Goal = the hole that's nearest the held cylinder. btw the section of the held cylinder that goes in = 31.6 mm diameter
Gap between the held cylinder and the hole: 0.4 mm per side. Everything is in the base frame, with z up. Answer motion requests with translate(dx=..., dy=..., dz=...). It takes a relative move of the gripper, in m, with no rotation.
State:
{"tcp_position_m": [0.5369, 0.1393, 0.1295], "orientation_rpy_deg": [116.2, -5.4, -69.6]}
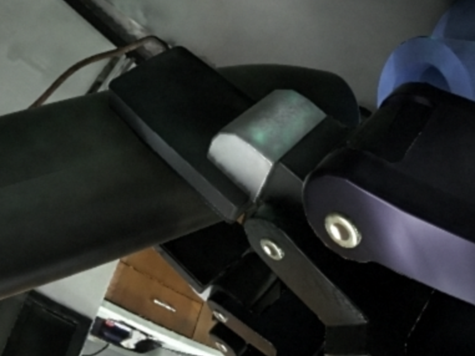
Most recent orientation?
[116.2, -5.4, -69.6]
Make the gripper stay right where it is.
translate(dx=0.0000, dy=0.0000, dz=0.0000)
